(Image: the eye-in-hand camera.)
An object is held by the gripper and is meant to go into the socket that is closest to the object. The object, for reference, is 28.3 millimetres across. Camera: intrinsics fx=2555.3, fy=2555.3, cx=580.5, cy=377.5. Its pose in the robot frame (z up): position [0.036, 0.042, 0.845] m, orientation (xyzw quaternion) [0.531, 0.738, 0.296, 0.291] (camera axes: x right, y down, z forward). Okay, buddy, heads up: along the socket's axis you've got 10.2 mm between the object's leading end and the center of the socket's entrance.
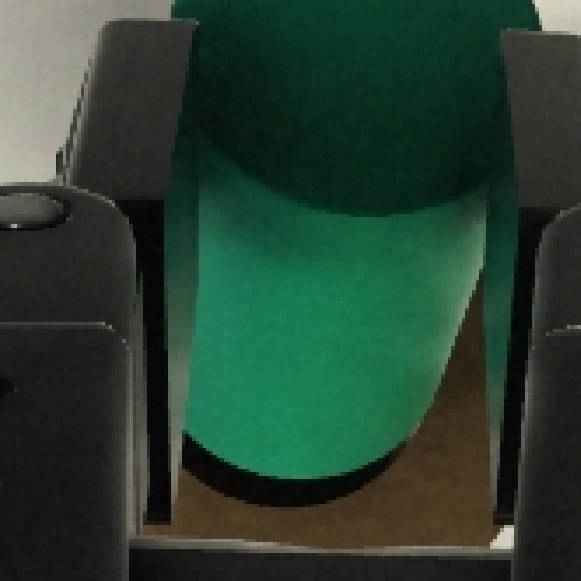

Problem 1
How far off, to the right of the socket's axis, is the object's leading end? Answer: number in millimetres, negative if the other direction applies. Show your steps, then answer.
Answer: Leading end at (296, 340), socket at (286, 361)
Gap along the axis ≈ 10.2 mm
Pushed straight in, it lands at (290, 358)
Its miss has a component of 3.5 px to the right
Scale that way ≈ 10.16 px/mm
Offset = 3.5 / 10.16 = 0.3 mm
Answer: 0.3

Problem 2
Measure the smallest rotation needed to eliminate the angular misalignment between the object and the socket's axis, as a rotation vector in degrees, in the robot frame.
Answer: [-1, 12, -2]

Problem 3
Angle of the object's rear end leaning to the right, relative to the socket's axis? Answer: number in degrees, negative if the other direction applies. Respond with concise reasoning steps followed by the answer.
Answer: Leading end at (296, 340)
50 mm back along its center line: (349, 96)
If it were straight, that would be at (338, 229)
The difference has a component of 9.5 px to the right
At about 13.08 px/mm, that's 9.5 / 13.08 = 0.7 mm
Its rear end leans asin(0.7 / 50) = 1° that way, so its leading end points to the left
Answer: 1

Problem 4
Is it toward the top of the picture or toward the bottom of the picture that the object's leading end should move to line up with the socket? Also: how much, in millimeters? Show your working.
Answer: Leading end at (296, 340), socket at (286, 361)
Gap along the axis ≈ 10.2 mm
Pushed straight in, it lands at (290, 358)
Its miss has a component of 3.3 px toward the top of the picture
Scale that way ≈ 9.97 px/mm
Offset = 3.3 / 9.97 = 0.3 mm
Answer: Down, 0.3 mm

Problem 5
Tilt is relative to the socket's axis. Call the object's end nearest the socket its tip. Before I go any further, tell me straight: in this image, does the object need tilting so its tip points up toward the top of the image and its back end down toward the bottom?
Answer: Yes

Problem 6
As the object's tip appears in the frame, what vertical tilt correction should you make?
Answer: Tip tilted up

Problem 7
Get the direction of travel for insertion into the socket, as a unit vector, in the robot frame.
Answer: [0.87, 0.00, -0.50]

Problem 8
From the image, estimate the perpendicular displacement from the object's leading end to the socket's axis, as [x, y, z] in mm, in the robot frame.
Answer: [0.2, -0.3, 0.3]
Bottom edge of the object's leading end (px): (296, 481)
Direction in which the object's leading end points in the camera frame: [-0.18, 0.36, 0.91]
